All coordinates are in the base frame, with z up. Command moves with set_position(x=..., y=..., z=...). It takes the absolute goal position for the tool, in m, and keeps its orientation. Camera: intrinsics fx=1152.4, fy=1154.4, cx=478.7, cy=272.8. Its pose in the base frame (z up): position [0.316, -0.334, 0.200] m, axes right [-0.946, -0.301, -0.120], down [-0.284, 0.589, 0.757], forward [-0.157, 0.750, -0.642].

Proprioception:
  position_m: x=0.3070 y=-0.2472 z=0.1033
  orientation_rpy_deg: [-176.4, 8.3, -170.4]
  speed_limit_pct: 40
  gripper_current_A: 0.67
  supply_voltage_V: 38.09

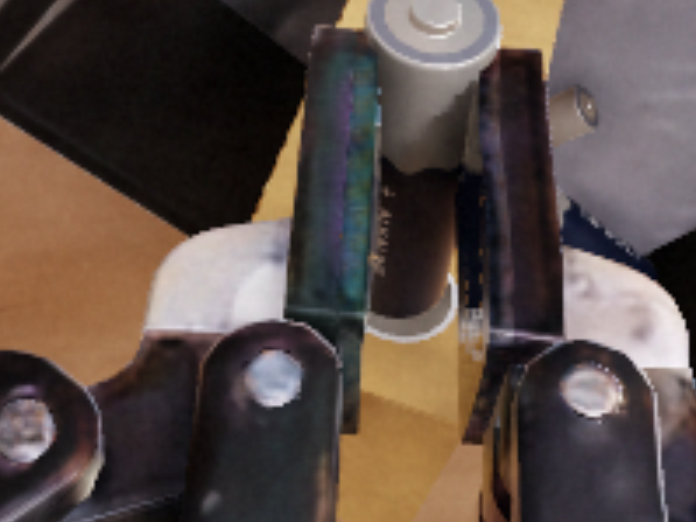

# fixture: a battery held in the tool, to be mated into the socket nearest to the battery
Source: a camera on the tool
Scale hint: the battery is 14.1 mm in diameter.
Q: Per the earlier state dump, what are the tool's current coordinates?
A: x=0.3070 y=-0.2472 z=0.1033

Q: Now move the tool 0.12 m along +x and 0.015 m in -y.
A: set_position(x=0.4270, y=-0.2622, z=0.1033)

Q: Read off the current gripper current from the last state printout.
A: 0.67 A
